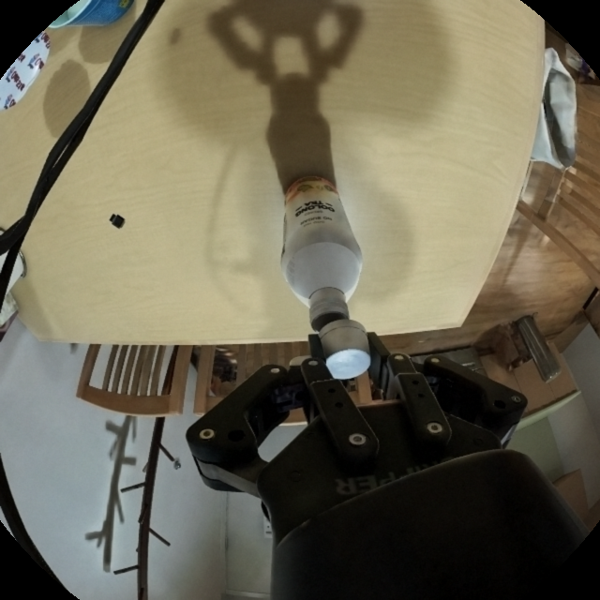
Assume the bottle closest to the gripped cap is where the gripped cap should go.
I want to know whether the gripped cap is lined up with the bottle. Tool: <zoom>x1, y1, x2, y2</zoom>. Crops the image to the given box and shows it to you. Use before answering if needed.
<zoom>300, 290, 400, 390</zoom>
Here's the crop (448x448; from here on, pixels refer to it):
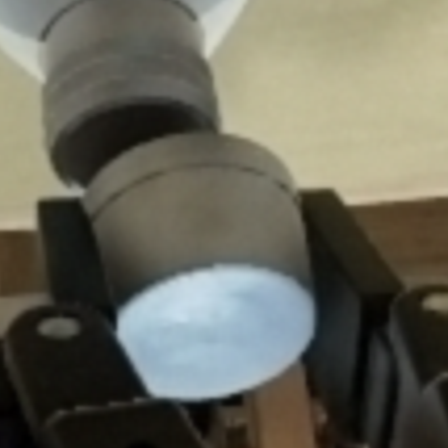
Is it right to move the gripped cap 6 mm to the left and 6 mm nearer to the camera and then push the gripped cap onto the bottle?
Not yet. Tilt the gripped cap's rear end 8° further from the camera, pivoting on its leading end. Then make that move, and push it straight on.
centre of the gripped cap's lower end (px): (187, 214)
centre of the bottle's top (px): (135, 152)
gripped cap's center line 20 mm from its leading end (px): (207, 320)
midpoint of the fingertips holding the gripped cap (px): (183, 255)
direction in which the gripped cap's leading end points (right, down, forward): [-0.02, -0.60, 0.80]
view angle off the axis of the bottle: 51°
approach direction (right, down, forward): [-0.02, -0.71, 0.70]
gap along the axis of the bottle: 8 mm
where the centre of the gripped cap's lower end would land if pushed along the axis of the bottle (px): (180, 172)
